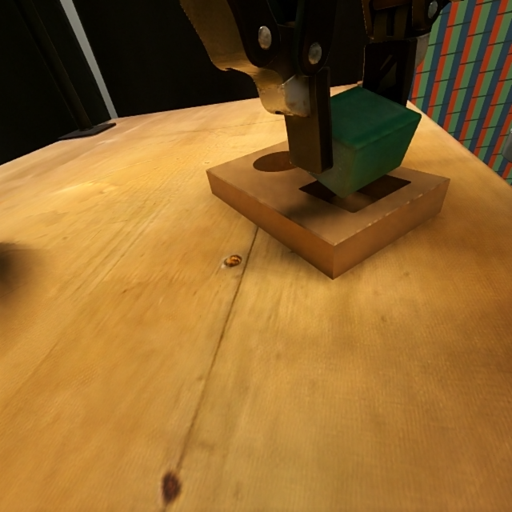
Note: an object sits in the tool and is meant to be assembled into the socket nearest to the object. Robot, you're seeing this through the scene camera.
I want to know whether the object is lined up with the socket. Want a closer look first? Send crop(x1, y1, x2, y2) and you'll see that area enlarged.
crop(250, 70, 510, 330)
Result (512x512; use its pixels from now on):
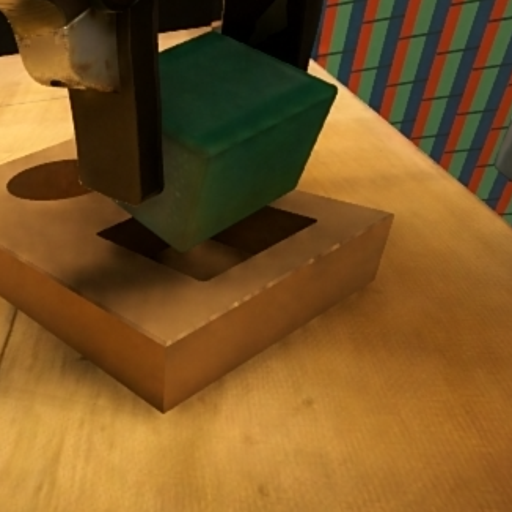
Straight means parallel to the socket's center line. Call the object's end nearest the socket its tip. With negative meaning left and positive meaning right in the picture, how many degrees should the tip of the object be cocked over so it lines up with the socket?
10°
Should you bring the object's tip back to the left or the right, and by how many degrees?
The right, 10°
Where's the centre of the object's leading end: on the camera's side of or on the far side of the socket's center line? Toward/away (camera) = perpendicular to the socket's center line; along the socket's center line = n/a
Far side
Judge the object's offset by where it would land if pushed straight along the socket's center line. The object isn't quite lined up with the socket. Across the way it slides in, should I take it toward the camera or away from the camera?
toward
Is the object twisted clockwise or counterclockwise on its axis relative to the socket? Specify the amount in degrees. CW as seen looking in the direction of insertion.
0°
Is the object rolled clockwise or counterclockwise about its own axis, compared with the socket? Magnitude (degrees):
0°
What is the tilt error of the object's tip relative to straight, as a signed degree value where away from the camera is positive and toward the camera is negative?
+14°
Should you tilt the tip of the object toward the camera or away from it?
toward
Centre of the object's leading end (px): (185, 185)
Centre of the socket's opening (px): (201, 227)
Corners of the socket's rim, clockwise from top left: (93, 234), (199, 186), (320, 220), (203, 283)
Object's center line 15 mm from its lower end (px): (199, 130)
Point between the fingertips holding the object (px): (193, 165)
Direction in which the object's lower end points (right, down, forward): [0.05, 0.57, 0.82]
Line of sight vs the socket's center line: 65°
